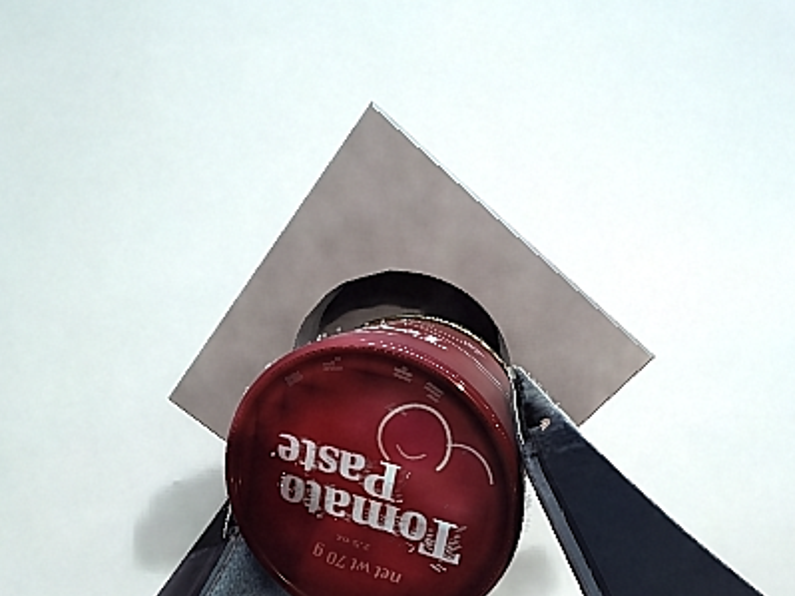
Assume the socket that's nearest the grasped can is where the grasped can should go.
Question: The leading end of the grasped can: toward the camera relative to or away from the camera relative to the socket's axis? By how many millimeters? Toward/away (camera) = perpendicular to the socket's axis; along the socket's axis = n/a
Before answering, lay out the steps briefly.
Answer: Leading end at [412, 426], socket at [400, 383]
Gap along the axis ≈ 7.3 mm
Pushed straight in, it lands at [414, 415]
Its miss has a component of 27.8 px away from the camera
Scale that way ≈ 3.66 px/mm
Offset = 27.8 / 3.66 = 7.6 mm
=> 7.6 mm away

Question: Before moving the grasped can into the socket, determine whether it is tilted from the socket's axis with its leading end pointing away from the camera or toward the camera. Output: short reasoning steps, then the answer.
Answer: Leading end at [412, 426]
30 mm back along its center line: [374, 475]
If it were straight, that would be at [402, 492]
The difference has a component of 9.3 px toward the camera
At about 4.88 px/mm, that's 9.3 / 4.88 = 1.9 mm
Its back end leans asin(1.9 / 30) = 4° that way, so its leading end points away from the camera
=> away

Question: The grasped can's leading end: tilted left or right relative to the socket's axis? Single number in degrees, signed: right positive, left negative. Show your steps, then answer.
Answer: Leading end at [412, 426]
30 mm back along its center line: [374, 475]
If it were straight, that would be at [402, 492]
The difference has a component of 30.2 px left
At about 5.55 px/mm, that's 30.2 / 5.55 = 5.4 mm
Its back end leans asin(5.4 / 30) = 10° that way, so its leading end points right
=> 10

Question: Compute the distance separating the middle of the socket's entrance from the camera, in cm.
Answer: 11.5 cm

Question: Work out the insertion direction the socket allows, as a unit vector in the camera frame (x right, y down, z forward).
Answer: [0.09, -0.30, 0.95]

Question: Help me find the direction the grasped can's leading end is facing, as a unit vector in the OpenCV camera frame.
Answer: [0.26, -0.20, 0.95]

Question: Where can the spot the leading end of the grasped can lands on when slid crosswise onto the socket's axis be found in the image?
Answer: [397, 393]
